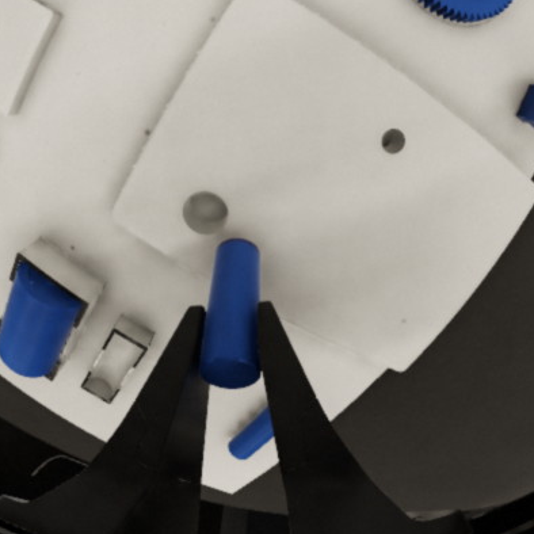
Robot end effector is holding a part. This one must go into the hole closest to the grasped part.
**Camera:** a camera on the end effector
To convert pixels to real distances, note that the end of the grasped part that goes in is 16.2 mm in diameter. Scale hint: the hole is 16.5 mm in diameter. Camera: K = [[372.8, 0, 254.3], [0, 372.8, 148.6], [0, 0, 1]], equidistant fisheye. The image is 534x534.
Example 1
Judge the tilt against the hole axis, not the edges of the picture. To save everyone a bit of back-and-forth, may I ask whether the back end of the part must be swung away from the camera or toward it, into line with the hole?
Toward
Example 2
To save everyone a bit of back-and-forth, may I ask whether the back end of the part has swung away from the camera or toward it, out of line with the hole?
Away
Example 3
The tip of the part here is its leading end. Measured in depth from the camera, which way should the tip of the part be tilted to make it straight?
Away from the camera
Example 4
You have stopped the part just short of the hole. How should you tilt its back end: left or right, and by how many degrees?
Left, 6°
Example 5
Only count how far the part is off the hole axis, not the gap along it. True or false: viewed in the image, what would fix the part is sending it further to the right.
False
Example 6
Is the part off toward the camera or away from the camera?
away from the camera
